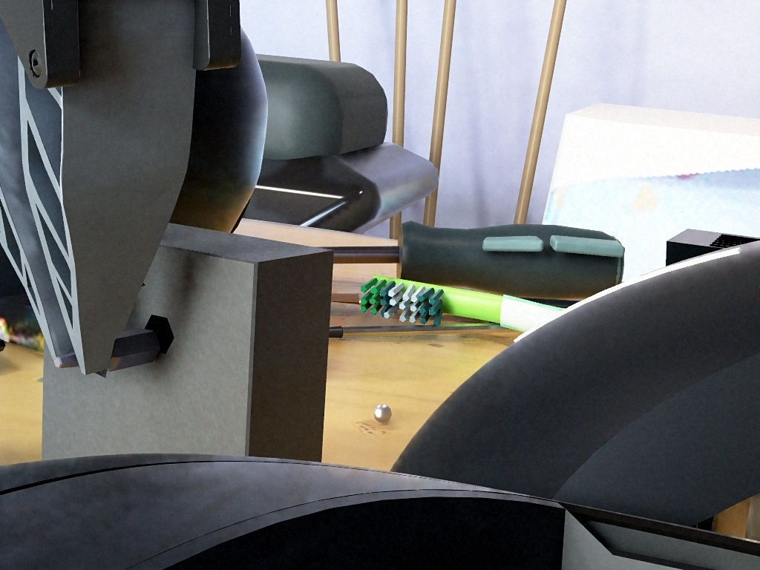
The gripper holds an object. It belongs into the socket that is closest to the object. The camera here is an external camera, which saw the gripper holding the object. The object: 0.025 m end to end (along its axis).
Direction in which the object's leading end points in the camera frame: [0.52, -0.10, 0.85]
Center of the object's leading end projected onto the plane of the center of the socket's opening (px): (151, 343)
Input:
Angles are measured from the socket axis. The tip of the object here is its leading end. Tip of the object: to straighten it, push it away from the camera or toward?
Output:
Toward
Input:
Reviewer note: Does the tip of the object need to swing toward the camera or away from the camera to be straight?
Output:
The tip needs to swing 2° toward the camera.
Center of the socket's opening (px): (158, 334)
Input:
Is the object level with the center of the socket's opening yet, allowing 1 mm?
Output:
Yes
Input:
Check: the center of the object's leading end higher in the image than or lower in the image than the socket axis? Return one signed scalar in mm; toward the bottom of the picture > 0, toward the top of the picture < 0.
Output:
1.6
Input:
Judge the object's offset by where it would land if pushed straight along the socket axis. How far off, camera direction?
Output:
2.4 mm too far from the camera.
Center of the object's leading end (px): (149, 344)
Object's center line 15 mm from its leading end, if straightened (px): (94, 356)
